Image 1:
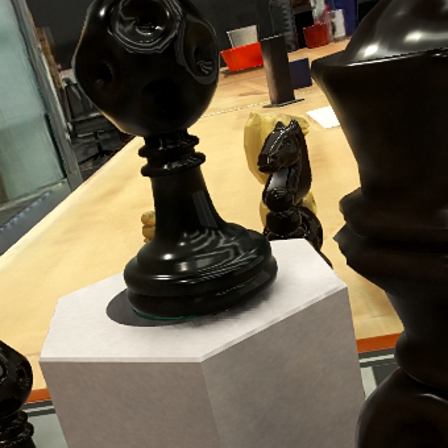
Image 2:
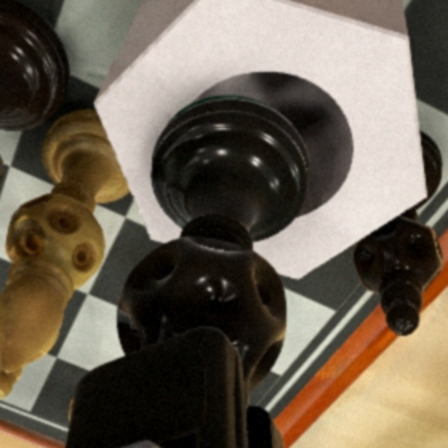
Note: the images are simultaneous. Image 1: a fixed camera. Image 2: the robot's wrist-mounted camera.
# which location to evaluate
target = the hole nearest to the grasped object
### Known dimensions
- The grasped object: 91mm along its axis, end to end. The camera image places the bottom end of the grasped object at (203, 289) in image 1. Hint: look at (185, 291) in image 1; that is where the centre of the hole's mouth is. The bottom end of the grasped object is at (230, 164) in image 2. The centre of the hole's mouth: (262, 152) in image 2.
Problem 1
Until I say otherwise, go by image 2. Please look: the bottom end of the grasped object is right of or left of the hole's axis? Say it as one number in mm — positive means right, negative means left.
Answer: -6
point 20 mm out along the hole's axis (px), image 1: (163, 202)
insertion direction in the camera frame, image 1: [0.22, 0.90, 0.36]
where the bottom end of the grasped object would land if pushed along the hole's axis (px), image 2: (231, 160)
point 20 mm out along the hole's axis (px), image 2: (255, 210)
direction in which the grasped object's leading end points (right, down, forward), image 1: [0.23, 0.90, 0.36]
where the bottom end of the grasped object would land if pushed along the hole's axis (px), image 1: (205, 295)
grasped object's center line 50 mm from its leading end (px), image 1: (141, 36)
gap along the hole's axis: 2 mm
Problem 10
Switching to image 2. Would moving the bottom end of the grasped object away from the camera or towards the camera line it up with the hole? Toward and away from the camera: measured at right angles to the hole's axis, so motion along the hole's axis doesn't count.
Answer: towards
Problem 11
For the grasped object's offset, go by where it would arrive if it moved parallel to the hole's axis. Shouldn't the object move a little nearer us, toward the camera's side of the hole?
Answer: Yes
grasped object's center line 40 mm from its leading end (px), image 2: (206, 296)
